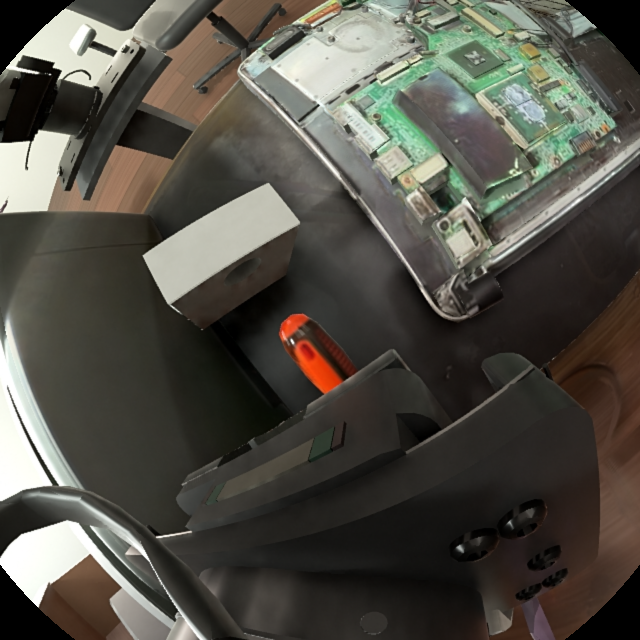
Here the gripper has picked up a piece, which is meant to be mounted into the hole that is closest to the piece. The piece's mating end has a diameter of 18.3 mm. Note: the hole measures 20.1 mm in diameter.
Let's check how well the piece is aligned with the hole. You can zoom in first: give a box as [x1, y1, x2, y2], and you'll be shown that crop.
[120, 130, 390, 400]
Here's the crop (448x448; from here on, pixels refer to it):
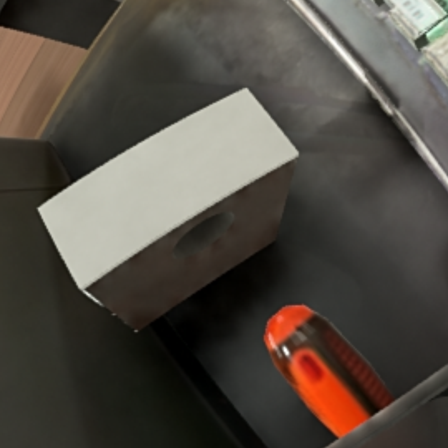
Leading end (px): (276, 313)
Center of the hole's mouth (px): (203, 235)
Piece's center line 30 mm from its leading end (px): (352, 401)
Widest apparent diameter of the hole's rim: 74 px
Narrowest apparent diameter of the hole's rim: 24 px
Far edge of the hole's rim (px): (210, 244)
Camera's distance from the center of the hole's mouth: 12.7 cm
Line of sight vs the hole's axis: 71°
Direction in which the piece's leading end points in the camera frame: [-0.65, -0.76, -0.09]
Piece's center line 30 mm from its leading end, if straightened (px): (346, 409)
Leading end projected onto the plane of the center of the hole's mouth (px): (212, 222)
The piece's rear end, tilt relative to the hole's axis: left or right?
Right
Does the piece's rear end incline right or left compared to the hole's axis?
Right
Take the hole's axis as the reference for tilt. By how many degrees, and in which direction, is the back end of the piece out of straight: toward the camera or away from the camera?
6°, away from the camera
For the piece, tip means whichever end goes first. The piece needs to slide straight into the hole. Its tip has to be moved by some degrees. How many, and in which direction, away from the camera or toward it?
6 degrees, away from the camera.
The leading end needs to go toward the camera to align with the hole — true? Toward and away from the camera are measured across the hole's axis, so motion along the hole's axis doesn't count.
No
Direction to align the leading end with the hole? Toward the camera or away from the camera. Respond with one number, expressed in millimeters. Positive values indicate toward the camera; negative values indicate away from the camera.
-4.3
